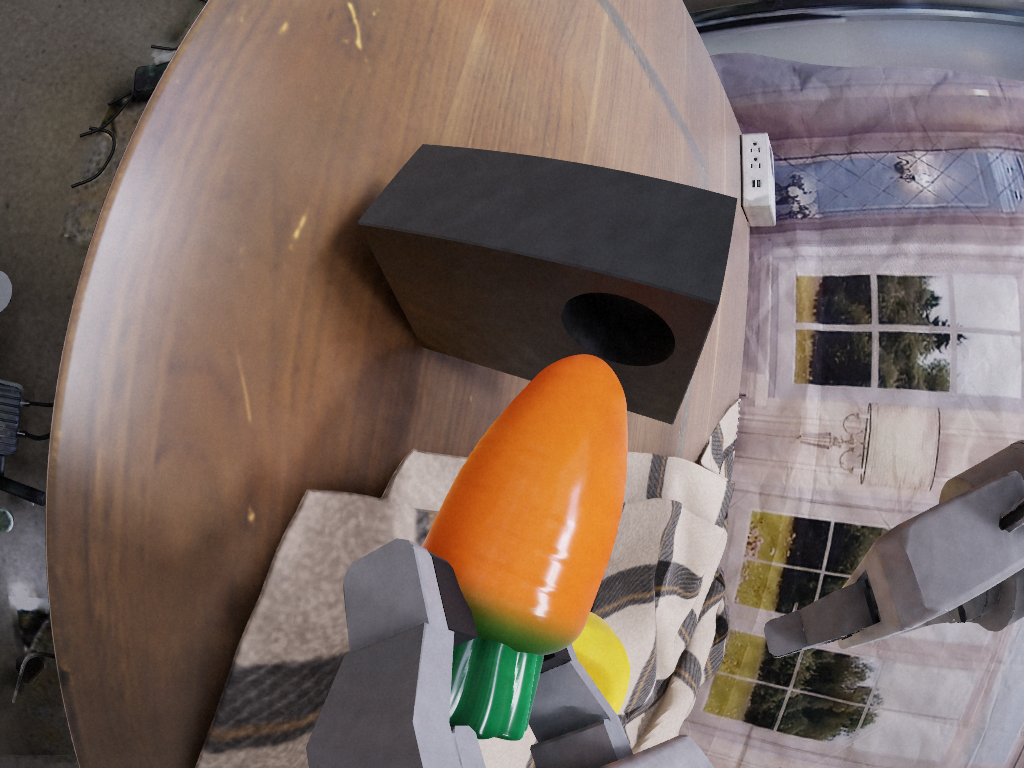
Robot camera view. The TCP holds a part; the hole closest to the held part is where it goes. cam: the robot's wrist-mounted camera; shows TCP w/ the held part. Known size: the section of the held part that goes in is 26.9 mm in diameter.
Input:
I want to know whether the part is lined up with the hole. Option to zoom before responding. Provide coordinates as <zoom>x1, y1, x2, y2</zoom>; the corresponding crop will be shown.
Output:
<zoom>300, 188, 880, 768</zoom>
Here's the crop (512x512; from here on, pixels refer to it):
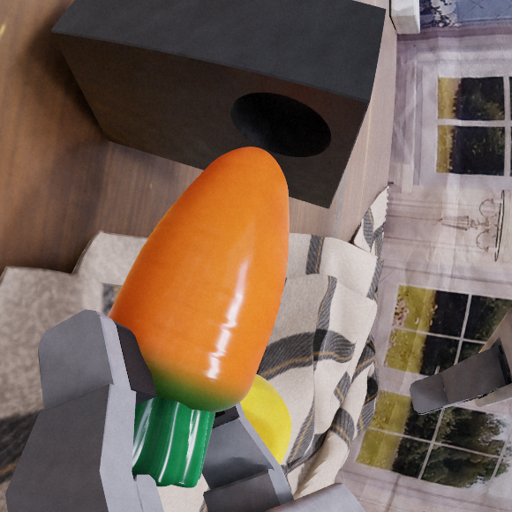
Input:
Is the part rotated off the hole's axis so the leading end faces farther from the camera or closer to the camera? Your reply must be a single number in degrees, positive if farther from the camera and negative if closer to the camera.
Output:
0
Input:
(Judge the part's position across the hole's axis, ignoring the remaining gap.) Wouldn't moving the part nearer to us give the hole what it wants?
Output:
Yes
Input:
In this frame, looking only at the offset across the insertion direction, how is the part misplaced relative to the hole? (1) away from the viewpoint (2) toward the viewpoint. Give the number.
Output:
1
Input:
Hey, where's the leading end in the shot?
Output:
(259,151)
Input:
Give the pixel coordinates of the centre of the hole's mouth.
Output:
(279,127)
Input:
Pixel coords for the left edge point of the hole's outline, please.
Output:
(230,109)
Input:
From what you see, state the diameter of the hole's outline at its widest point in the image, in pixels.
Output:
105 px
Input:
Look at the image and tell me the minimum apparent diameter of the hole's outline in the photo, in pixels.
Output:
57 px
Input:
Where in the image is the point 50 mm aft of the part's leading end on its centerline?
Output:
(195,313)
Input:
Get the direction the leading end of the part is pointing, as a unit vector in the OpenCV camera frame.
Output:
[0.38, -0.83, 0.40]
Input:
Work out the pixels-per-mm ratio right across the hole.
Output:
3.4
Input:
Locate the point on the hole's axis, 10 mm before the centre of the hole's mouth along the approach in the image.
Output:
(269,155)
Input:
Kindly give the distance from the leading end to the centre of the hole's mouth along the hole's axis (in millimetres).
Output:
8.4 mm
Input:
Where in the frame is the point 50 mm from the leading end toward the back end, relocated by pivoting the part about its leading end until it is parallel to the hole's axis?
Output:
(194,313)
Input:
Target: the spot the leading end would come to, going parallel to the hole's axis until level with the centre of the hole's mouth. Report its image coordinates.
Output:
(268,128)
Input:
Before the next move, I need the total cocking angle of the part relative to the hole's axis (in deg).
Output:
1°
